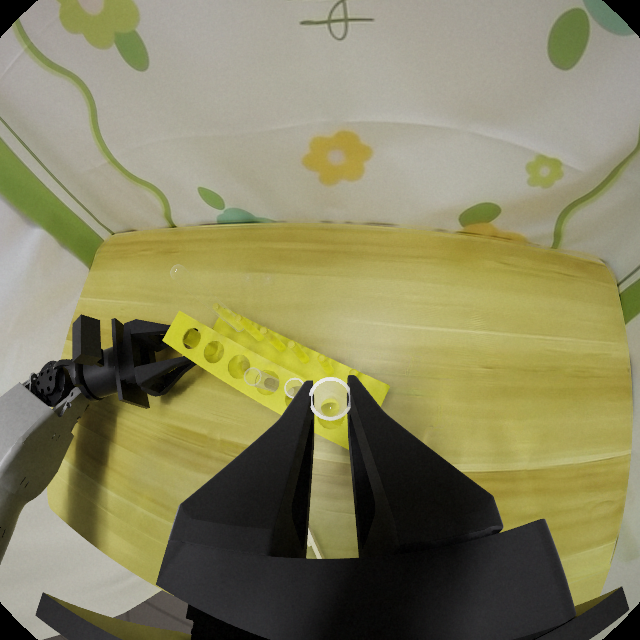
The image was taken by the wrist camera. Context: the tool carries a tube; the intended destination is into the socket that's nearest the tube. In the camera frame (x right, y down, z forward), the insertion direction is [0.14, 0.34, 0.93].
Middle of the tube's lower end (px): x=330, y=407
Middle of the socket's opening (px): x=330, y=415
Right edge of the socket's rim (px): x=344, y=415
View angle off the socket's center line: 6°
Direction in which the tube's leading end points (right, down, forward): [0.03, 0.31, 0.95]
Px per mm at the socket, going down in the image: 1.2
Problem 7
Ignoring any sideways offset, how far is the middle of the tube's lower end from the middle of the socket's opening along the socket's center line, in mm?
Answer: Can't tell exactly from nearly end-on: about 3 to 29 mm. A side view would settle it.
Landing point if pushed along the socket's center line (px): x=332, y=408
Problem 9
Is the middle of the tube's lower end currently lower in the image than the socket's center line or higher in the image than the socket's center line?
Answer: Higher
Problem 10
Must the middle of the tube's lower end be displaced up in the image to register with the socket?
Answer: No
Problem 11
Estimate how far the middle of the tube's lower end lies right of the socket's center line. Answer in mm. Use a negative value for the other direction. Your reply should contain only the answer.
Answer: 1.1
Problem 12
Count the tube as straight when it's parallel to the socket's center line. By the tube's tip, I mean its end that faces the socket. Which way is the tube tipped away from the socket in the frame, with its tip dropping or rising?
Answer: rising
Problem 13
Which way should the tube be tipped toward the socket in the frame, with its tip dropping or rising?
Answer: dropping
